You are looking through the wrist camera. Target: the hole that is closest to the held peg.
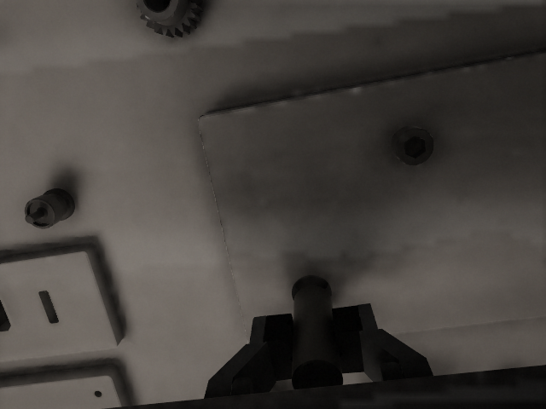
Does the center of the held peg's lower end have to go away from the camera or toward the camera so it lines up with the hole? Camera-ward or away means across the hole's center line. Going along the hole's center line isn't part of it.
toward
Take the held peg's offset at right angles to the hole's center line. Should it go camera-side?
Yes.
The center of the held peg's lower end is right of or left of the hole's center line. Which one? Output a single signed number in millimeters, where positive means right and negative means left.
0.3
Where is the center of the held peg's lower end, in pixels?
(312, 301)
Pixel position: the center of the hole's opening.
(311, 293)
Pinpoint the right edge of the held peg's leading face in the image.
(331, 301)
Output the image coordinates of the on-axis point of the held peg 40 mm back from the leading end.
(316, 363)
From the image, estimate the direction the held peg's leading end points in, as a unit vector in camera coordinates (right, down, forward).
[0.06, -0.30, 0.95]
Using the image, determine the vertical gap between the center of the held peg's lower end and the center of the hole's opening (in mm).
0.9 mm
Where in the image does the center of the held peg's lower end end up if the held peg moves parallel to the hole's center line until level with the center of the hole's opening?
(312, 300)
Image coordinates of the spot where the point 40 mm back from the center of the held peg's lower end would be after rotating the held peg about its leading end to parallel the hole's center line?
(316, 363)
